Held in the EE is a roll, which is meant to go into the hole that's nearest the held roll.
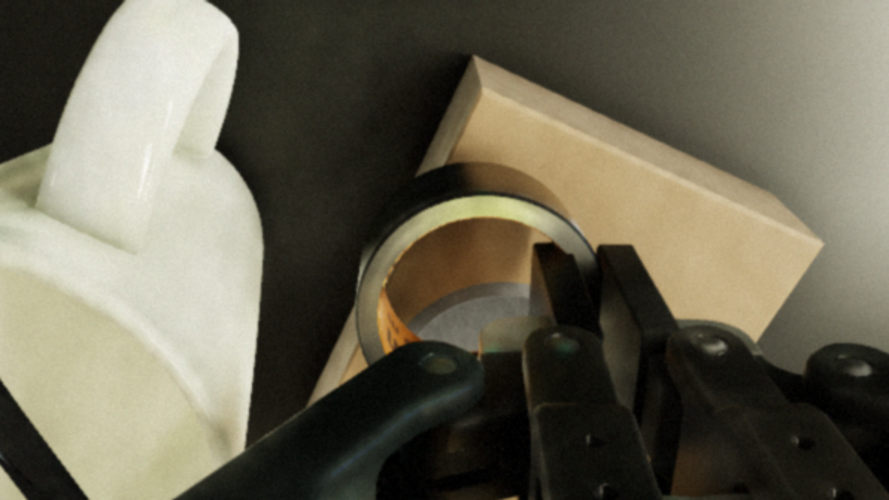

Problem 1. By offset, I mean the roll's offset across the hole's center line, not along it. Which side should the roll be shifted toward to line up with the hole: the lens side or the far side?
the far side
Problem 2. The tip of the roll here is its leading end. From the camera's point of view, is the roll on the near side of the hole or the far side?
The near side.
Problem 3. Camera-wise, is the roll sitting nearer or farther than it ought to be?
nearer
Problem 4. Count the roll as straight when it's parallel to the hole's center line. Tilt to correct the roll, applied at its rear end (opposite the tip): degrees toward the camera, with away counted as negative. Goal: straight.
-5.4°
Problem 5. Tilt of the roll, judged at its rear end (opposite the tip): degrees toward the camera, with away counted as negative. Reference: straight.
5.4°
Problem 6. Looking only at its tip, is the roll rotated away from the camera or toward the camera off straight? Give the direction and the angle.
Away from the camera, 5.4°
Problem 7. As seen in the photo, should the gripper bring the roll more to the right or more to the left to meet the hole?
It should bring it more to the right.
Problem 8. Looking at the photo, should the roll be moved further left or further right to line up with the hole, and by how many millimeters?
Further right, 2.5 mm
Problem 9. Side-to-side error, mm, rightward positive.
-2.5 mm
